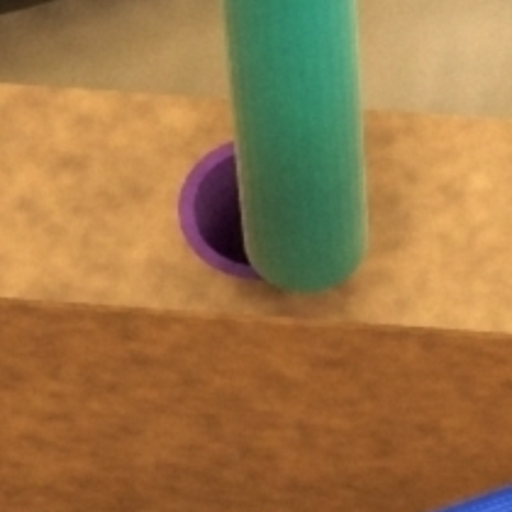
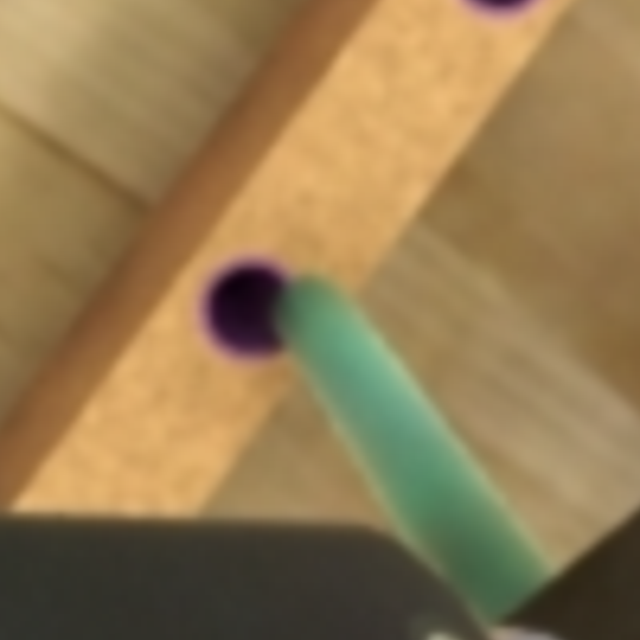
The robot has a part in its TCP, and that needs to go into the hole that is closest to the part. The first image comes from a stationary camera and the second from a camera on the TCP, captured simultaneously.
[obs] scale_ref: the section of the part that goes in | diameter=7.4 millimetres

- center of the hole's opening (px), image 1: (260, 207)
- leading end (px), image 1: (307, 250)
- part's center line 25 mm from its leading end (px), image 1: (291, 40)
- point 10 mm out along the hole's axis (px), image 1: (253, 125)
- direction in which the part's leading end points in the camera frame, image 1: [-0.04, 0.41, 0.91]
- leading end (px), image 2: (310, 310)
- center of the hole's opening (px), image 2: (251, 309)
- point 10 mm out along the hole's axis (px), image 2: (261, 327)
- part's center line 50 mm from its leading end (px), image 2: (387, 422)
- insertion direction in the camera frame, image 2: [-0.12, -0.19, 0.97]
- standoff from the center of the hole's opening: 3 mm
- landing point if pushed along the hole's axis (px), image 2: (306, 305)
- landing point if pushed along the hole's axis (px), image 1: (308, 271)
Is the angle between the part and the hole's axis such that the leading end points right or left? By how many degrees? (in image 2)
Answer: 0°
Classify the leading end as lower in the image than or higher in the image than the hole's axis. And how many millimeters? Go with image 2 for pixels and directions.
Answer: 0 mm
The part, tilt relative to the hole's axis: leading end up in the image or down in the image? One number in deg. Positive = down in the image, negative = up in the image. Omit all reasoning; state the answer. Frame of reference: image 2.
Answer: 0
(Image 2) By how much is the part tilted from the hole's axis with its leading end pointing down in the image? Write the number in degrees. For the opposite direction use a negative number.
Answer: 0
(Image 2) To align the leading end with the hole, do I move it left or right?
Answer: left
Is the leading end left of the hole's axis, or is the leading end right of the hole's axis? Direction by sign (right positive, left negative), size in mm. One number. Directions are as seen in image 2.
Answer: 5
